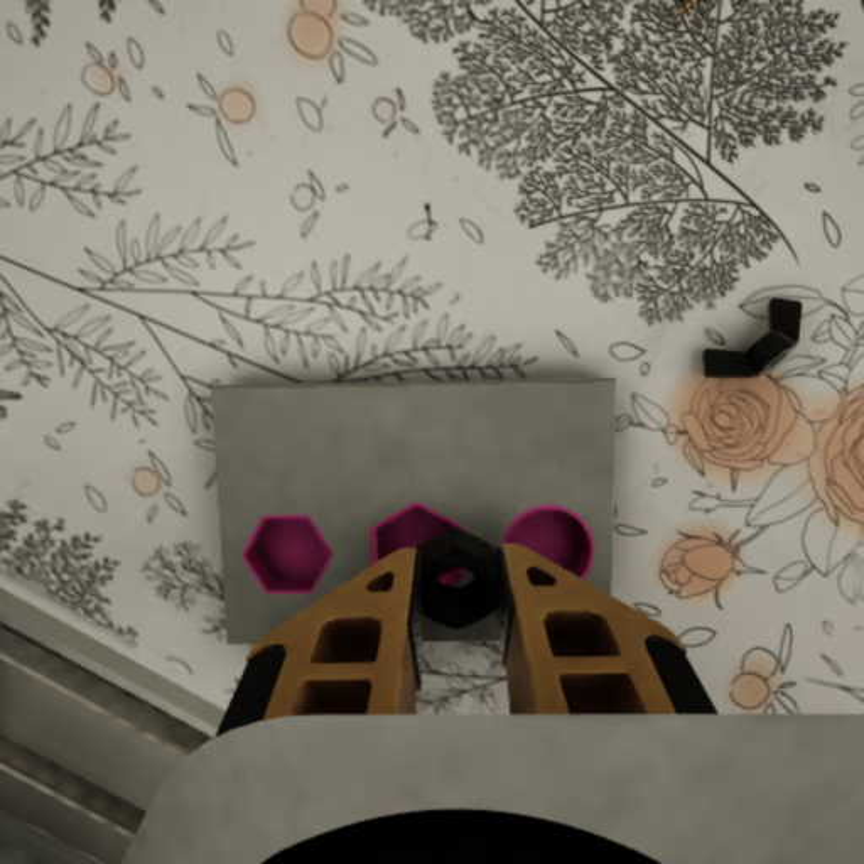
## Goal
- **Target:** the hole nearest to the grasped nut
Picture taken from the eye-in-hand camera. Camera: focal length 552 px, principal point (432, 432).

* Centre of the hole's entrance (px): (417, 552)
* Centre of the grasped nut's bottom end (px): (454, 565)
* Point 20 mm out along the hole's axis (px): (413, 584)
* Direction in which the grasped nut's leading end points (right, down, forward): [0.01, -0.30, 0.95]
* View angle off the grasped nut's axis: 31°
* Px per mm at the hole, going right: 4.1
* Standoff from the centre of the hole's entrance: 9 mm
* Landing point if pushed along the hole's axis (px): (453, 551)

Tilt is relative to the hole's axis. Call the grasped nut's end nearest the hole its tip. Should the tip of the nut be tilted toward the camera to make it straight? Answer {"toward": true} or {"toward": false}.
{"toward": false}

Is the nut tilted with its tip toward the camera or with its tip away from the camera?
It's tilted 11° with its tip toward the camera.
